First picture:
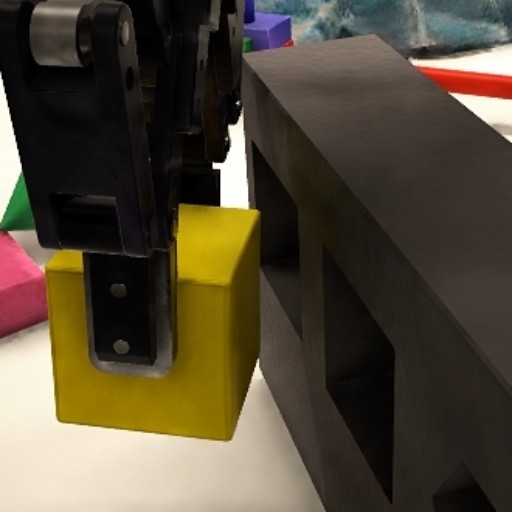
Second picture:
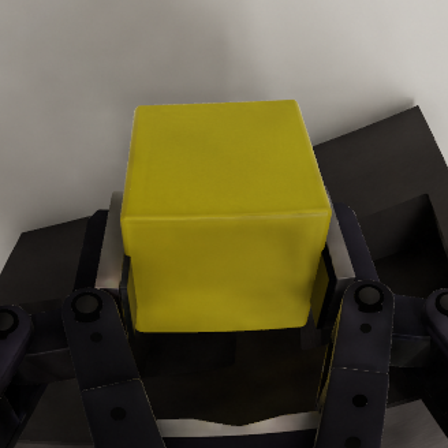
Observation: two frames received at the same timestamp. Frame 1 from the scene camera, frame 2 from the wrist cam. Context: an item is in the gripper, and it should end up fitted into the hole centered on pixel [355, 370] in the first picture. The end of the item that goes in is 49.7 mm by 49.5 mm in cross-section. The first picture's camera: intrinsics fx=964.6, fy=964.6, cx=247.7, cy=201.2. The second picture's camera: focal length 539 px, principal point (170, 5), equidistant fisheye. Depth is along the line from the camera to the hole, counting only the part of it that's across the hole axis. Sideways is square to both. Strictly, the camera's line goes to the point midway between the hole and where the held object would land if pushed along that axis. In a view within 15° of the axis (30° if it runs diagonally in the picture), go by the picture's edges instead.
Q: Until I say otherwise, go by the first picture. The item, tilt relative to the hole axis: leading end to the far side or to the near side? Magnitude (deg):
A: 19 degrees to the near side

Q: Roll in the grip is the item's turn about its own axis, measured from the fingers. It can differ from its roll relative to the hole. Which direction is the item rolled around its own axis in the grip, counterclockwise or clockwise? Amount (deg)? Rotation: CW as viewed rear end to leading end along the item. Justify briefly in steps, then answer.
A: Across its leading end, its midline runs from (247, 396) to (249, 243)
Square in the fingers, that would run from (247, 396) to (249, 243)
So it's rolled about 0°
Answer: 0 degrees

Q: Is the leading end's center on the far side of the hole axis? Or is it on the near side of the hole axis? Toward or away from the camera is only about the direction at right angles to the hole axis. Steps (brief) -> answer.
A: The first picture: leading end at (248, 322), hole at (355, 370)
The second picture: leading end at (218, 271), hole at (174, 318)
Let g be the gap along the axis, d the offset away from the first picture's camera, and s the offset downward in the first picture
s ≈ -18.9 mm
In the first picture it looks 26.4 mm out along the axis: 0.96 g + 0.28 d + 0.01 s = 26.4
In the second picture it looks 20.6 mm across the axis (right is positive): 1.0 d - 0.03 s = 20.6
Solving: g = 21.9 mm, d = 20.0 mm
Answer: Far side

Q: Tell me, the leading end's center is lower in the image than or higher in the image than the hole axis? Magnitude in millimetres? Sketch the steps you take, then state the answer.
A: Leading end at (248, 322), hole at (355, 370)
Gap along the axis ≈ 21.8 mm
Pushed straight in, it lands at (321, 307)
Its miss has a component of 69.3 px toward the top of the picture
Scale that way ≈ 3.66 px/mm
Offset = 69.3 / 3.66 = 18.9 mm
Answer: 18.9 mm higher

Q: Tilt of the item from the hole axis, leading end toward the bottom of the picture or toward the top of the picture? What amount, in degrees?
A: 18 degrees down

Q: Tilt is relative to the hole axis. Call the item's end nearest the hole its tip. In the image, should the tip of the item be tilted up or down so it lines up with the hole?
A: up

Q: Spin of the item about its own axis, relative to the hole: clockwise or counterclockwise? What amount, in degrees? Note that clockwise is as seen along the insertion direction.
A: 6 degrees counterclockwise

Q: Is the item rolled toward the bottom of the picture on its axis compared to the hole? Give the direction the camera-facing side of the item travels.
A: No

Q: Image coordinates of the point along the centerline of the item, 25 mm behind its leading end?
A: (162, 314)

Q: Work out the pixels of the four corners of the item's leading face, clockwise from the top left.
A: (263, 209), (261, 352), (231, 446), (232, 284)

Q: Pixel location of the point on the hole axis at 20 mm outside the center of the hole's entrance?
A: (283, 386)

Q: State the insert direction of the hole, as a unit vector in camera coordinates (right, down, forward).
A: [0.96, -0.18, 0.21]

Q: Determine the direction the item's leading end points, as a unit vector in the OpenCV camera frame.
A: [0.98, 0.08, -0.16]

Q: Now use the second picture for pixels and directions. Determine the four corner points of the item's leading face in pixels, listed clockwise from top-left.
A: (145, 218), (284, 214), (306, 328), (135, 334)

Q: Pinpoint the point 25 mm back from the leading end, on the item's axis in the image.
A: (219, 218)

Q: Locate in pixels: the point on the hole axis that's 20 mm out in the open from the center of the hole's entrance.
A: (147, 286)

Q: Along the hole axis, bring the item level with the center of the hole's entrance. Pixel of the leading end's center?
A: (244, 308)
